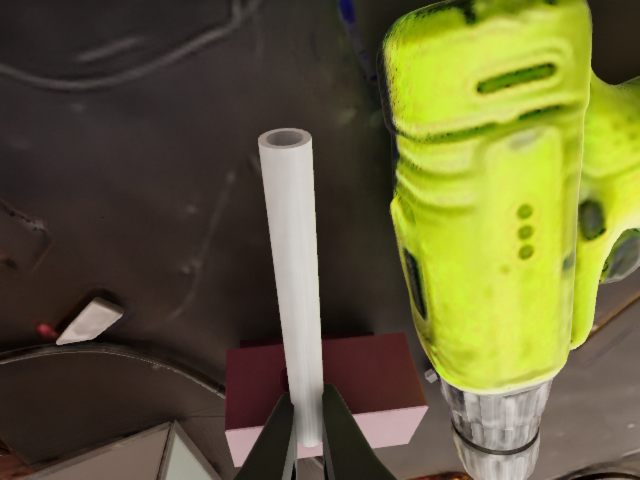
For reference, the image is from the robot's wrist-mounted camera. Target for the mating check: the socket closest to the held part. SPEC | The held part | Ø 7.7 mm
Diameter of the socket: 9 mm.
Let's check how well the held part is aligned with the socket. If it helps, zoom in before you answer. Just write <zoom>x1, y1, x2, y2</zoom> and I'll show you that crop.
<zoom>180, 300, 360, 480</zoom>
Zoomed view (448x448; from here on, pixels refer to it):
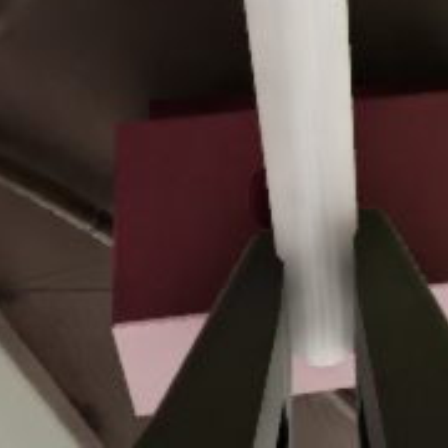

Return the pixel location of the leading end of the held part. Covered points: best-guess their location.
[324, 329]

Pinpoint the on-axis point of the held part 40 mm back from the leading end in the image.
[300, 59]

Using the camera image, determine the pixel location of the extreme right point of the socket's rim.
[322, 198]

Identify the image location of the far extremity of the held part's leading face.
[326, 293]

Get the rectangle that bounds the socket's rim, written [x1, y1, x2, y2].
[245, 160, 322, 233]

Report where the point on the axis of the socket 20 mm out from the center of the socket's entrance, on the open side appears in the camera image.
[286, 107]

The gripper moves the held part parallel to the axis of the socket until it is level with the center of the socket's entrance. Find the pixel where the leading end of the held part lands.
[322, 350]

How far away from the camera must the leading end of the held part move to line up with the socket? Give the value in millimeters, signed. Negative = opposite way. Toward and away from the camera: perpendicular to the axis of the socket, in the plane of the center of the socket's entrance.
17

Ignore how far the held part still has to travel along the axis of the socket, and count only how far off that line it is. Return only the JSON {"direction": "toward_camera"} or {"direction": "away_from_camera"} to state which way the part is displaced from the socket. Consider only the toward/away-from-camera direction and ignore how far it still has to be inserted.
{"direction": "toward_camera"}

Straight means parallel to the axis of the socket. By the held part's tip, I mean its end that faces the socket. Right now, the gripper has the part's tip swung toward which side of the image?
Right

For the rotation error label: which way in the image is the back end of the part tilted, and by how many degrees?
Left, 5°

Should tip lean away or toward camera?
away

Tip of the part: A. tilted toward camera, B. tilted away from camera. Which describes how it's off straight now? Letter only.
A
